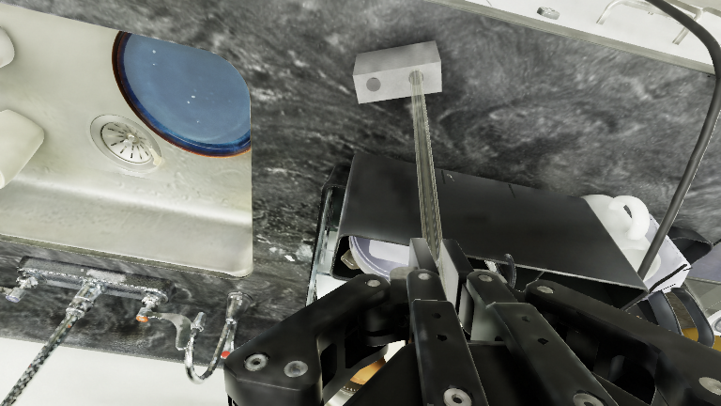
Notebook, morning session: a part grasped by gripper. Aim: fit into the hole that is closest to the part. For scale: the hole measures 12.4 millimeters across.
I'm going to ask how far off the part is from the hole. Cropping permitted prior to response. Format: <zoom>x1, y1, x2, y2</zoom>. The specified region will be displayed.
<zoom>370, 40, 470, 140</zoom>
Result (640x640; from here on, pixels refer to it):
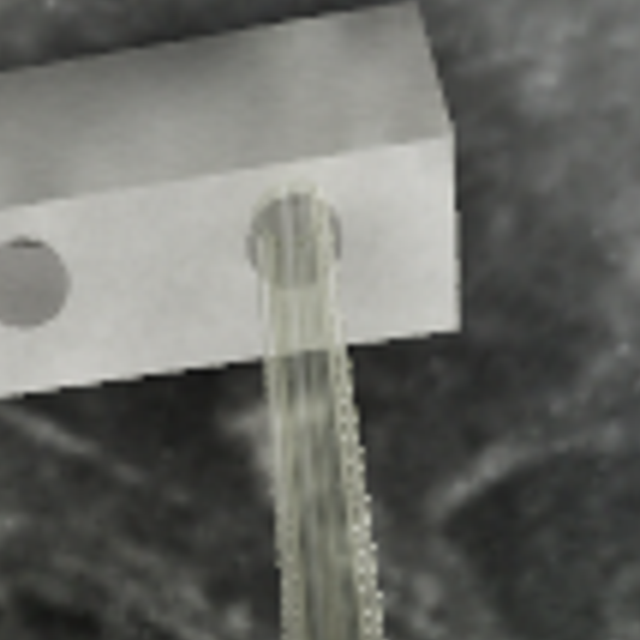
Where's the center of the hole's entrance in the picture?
(294, 242)
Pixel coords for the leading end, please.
(290, 212)
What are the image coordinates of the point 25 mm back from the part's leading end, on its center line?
(301, 316)
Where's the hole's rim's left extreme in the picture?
(246, 251)
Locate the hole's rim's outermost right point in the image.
(342, 232)
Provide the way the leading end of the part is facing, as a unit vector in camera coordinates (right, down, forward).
[0.06, -0.74, 0.67]
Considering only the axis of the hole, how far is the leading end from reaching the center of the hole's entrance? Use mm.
2 mm
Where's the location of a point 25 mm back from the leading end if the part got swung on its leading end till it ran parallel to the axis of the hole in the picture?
(301, 299)
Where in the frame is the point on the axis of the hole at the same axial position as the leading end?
(295, 248)
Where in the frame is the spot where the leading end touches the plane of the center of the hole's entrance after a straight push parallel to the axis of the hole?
(290, 206)
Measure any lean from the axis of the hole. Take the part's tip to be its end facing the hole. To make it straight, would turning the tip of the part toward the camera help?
No
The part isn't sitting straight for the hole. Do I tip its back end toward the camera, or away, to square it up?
Toward
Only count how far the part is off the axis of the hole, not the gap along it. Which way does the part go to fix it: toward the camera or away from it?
Away from the camera, 5 mm.
